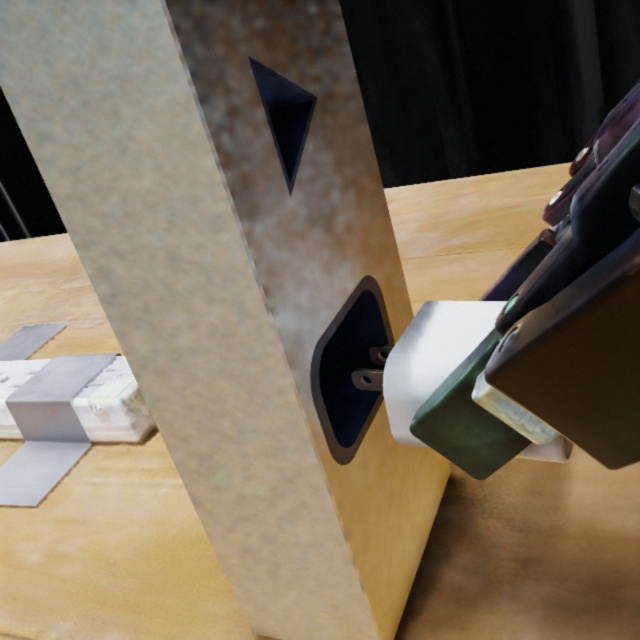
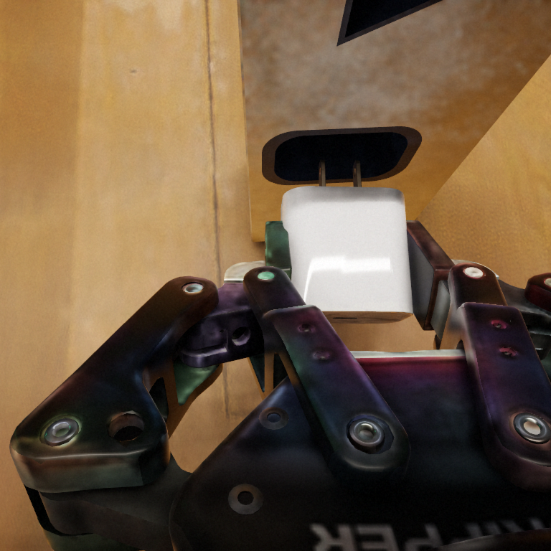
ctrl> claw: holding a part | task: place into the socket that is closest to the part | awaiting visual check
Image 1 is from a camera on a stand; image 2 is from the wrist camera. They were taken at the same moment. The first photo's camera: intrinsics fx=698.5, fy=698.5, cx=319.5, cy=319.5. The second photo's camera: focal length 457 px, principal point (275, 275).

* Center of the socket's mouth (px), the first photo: (358, 365)
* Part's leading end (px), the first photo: (362, 366)
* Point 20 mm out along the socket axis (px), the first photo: (426, 364)
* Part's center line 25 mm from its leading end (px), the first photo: (447, 371)
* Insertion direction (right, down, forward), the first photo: [-0.89, 0.04, 0.46]
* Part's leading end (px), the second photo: (338, 161)
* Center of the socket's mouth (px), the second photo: (338, 158)
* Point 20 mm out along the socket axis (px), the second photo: (344, 209)
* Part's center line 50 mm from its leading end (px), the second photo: (344, 296)
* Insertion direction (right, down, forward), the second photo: [-0.07, -0.96, 0.27]
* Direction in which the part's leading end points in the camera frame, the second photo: [0.00, -0.97, 0.24]
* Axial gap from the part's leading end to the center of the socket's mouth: 1.0 mm
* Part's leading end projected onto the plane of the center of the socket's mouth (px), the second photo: (338, 159)
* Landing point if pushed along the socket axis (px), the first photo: (358, 366)

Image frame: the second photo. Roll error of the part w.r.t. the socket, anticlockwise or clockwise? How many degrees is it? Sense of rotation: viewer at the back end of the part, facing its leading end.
Clockwise, 1°

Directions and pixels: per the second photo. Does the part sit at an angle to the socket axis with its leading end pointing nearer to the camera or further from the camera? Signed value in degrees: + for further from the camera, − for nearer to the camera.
-1

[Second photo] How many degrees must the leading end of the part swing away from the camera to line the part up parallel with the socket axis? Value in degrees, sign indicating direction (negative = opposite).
1

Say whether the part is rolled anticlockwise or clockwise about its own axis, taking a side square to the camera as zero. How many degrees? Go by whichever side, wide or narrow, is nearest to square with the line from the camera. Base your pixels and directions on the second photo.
Clockwise, 12°

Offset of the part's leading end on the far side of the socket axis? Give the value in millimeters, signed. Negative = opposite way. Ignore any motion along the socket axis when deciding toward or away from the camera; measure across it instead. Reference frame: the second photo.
0.4

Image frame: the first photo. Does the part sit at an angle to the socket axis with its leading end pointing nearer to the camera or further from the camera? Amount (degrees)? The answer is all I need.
Further, 2°
